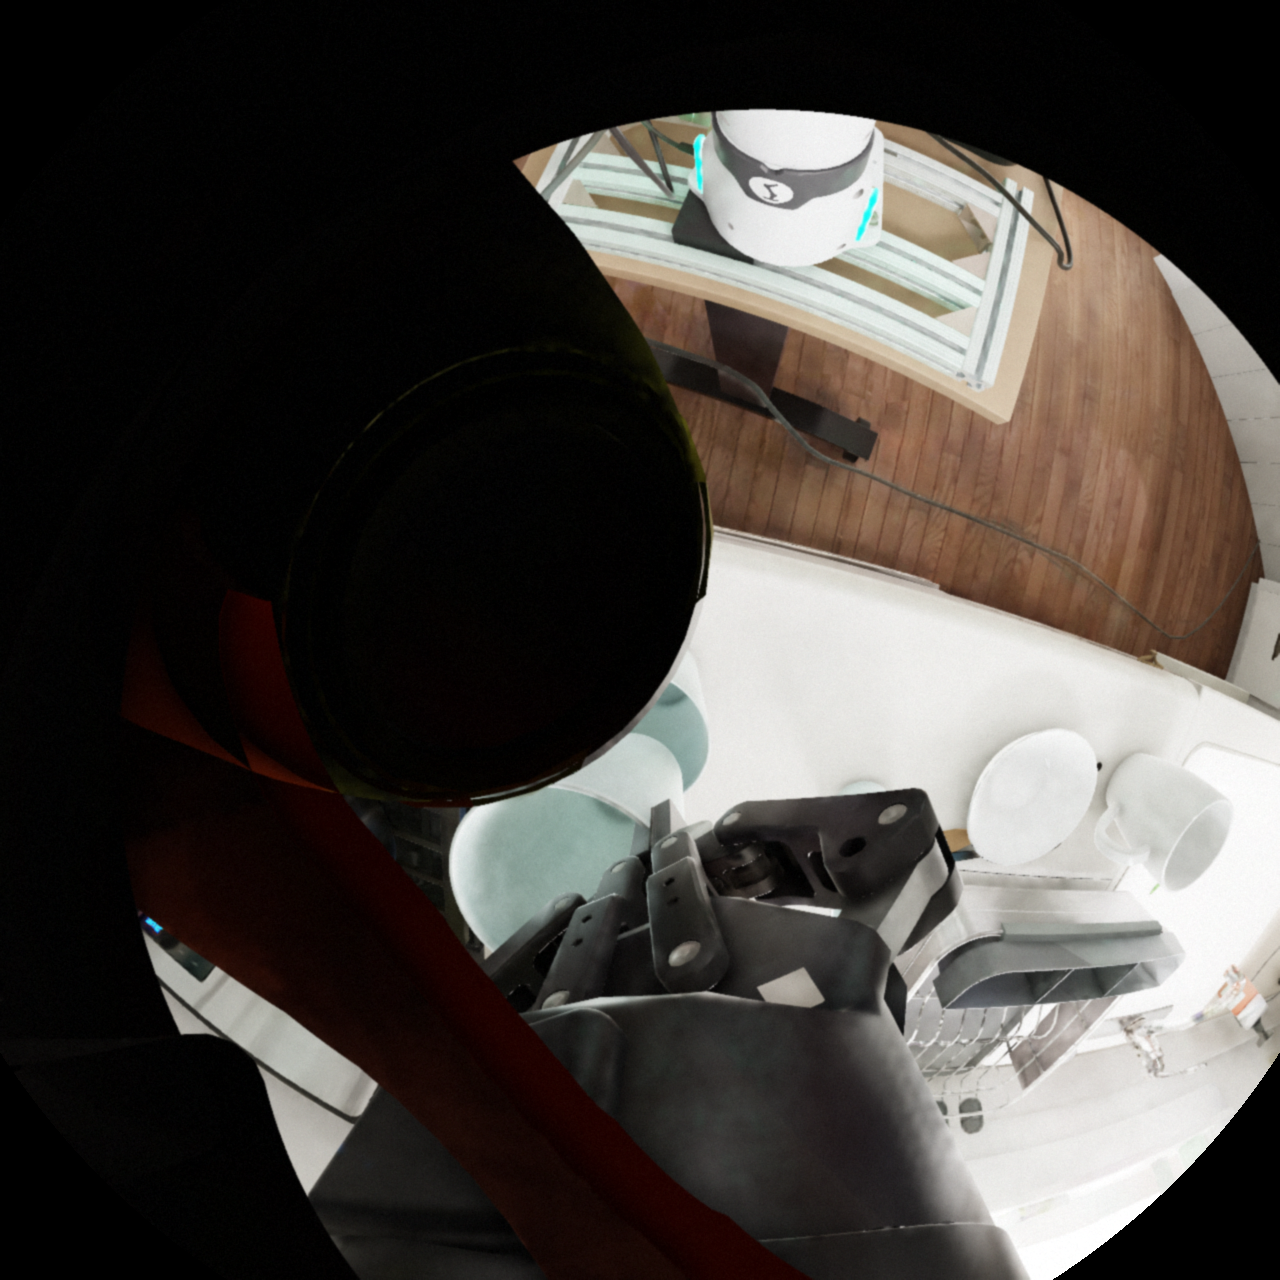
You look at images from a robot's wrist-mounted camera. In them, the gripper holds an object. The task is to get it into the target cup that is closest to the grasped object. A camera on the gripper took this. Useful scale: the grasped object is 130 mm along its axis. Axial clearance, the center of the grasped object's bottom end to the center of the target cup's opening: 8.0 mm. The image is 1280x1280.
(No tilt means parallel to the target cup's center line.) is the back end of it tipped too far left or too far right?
left
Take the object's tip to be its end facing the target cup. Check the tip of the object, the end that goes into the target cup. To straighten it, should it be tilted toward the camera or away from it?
Toward the camera
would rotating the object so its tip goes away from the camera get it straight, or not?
no
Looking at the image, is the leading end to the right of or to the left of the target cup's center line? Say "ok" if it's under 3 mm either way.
right
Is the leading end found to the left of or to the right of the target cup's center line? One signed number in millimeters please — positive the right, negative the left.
8.4
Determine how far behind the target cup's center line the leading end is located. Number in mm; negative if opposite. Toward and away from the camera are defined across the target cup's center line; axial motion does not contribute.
18.3
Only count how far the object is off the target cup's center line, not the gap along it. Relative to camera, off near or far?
Far
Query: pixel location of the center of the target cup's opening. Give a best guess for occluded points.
(632, 741)
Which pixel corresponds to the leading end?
(633, 779)
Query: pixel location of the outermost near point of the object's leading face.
(651, 736)
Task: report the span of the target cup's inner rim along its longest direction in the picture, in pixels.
148 px
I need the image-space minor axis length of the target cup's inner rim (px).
131 px
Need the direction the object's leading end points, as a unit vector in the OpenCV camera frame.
[0.18, -0.08, 0.98]
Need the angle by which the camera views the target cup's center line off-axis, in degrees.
27.9 degrees
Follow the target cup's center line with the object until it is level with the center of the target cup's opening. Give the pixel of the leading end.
(636, 772)
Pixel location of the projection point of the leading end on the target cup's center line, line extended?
(630, 747)
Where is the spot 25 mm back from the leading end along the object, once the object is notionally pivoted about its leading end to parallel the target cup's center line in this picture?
(625, 802)
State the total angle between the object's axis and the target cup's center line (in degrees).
10.0 degrees
